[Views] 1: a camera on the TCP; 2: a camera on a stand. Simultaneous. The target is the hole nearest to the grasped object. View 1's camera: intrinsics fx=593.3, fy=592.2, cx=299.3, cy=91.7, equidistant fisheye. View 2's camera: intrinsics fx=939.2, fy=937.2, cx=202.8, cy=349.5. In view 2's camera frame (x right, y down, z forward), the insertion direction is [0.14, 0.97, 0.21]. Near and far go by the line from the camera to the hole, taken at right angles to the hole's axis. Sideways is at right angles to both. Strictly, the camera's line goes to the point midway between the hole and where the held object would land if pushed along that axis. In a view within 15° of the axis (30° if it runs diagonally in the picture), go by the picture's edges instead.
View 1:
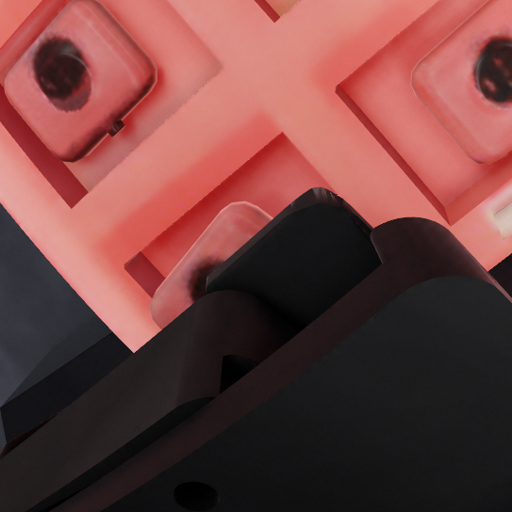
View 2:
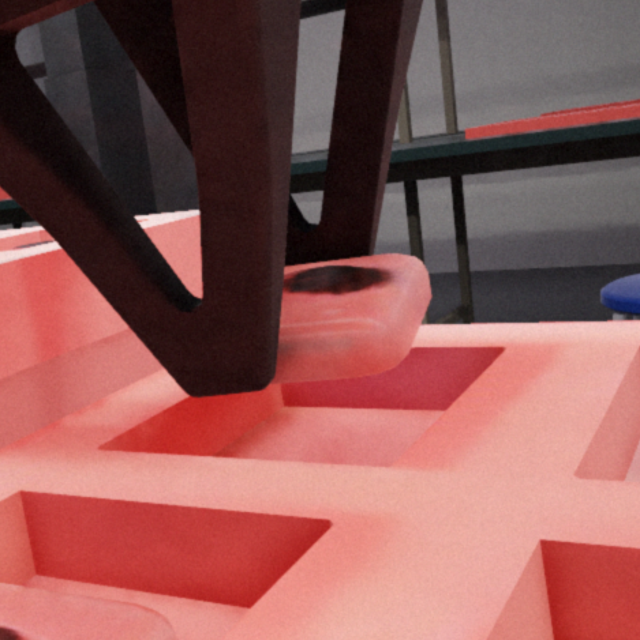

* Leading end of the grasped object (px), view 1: (242, 288)
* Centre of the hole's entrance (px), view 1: (255, 268)
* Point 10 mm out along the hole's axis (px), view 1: (249, 284)
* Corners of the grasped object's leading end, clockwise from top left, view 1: (237, 189), (344, 269), (247, 376), (144, 303)
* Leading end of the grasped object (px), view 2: (318, 339)
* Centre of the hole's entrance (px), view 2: (317, 394)
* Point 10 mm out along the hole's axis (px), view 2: (310, 336)
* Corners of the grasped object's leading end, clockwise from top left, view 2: (256, 312), (437, 292), (403, 377), (181, 393)
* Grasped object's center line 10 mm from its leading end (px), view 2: (308, 282)
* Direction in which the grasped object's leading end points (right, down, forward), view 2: [0.21, 0.94, 0.29]
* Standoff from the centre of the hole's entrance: 8.7 mm
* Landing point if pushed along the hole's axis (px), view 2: (324, 389)
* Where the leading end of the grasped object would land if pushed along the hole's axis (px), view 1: (247, 274)
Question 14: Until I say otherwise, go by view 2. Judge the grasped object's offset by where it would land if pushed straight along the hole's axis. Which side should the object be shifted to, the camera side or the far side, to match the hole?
The camera side, 2.8 mm.
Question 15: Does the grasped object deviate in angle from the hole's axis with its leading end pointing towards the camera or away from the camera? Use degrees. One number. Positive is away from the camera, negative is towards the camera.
5
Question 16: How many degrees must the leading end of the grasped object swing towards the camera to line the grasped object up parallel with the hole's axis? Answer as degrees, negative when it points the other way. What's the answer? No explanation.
5
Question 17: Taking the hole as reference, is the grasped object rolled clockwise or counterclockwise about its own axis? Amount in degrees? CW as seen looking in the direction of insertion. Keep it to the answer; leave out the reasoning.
Counterclockwise, 10°
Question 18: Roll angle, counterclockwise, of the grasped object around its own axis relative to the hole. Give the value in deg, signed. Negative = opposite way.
10
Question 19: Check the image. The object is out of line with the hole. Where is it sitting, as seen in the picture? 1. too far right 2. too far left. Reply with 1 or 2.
1
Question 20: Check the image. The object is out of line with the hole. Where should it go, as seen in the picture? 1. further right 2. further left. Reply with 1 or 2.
2
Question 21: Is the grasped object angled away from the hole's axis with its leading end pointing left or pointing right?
Right
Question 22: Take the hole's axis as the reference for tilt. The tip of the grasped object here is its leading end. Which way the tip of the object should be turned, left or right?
It should be turned to the left.
